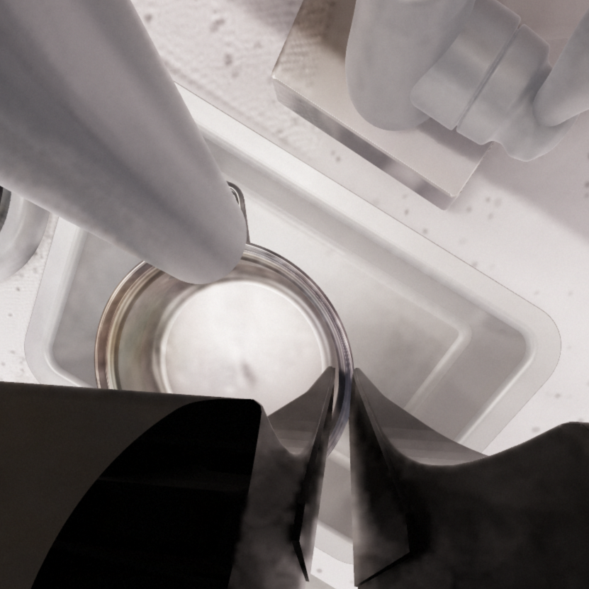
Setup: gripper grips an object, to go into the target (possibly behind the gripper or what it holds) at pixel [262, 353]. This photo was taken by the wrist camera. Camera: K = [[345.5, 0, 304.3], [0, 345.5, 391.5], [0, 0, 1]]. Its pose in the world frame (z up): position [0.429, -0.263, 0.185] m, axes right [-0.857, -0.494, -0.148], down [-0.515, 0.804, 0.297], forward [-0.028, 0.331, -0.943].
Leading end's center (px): [242, 366]
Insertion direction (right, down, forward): [0.15, -0.30, 0.94]
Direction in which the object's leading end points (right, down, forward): [0.10, -0.24, 0.96]
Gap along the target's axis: 0.0347 m
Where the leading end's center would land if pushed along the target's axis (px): [262, 352]

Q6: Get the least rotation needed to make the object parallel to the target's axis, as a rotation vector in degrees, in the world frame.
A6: [-4, 1, 0]

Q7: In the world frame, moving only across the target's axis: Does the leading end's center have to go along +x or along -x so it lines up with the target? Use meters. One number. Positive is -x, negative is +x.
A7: 0.0003

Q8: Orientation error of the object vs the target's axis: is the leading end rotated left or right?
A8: Left

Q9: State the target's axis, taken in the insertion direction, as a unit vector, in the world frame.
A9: [0.00, 0.00, -1.00]

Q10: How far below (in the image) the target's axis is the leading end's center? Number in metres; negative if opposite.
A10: -0.0006

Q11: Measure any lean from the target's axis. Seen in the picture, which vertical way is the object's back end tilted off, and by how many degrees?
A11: Up, 3°

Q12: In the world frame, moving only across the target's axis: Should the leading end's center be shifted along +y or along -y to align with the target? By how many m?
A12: 0.0005 m +y
